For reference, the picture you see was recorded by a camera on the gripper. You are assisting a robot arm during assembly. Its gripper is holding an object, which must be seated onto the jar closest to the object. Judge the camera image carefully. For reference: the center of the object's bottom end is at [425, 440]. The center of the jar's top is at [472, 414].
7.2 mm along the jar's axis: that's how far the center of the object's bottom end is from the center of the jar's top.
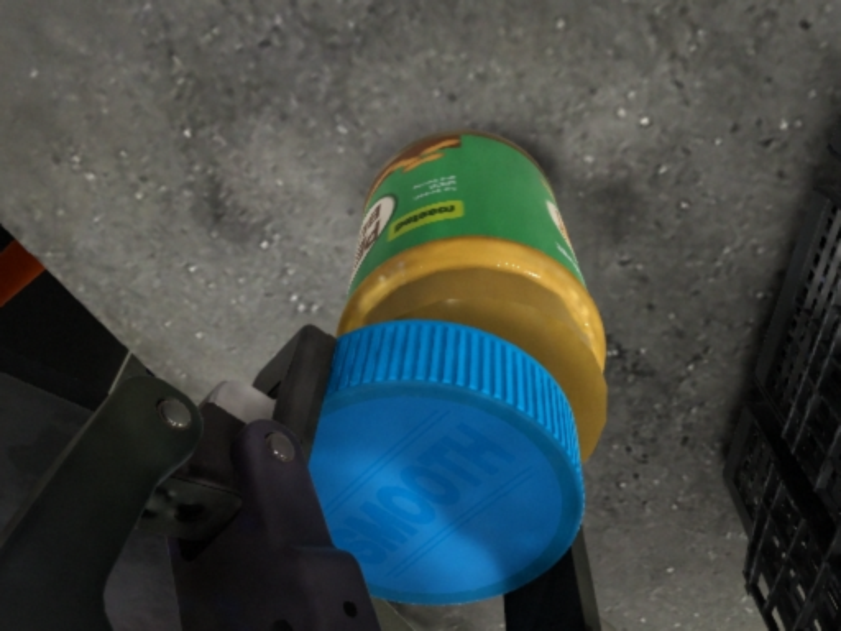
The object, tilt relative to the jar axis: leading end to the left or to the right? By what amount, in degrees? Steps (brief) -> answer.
Leading end at [425, 440]
20 mm back along its center line: [418, 504]
If it were straight, that would be at [424, 500]
The difference has a component of 6.1 px to the left
At about 4.56 px/mm, that's 6.1 / 4.56 = 1.3 mm
Its rear end leans asin(1.3 / 20) = 4° that way, so its leading end points to the right
Answer: 4 deg right

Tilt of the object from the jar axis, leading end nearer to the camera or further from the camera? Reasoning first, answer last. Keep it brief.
Leading end at [425, 440]
20 mm back along its center line: [418, 504]
If it were straight, that would be at [424, 500]
The difference has a component of 4.4 px further from the camera
At about 3.37 px/mm, that's 4.4 / 3.37 = 1.3 mm
Its rear end leans asin(1.3 / 20) = 4° that way, so its leading end points nearer to the camera
Answer: Nearer
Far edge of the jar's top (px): [473, 512]
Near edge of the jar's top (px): [471, 295]
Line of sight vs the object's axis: 44 deg
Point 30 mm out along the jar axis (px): [478, 501]
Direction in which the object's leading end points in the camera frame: [0.08, -0.56, 0.82]
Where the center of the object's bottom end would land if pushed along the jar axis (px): [425, 421]
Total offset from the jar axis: 11.9 mm
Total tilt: 5 deg
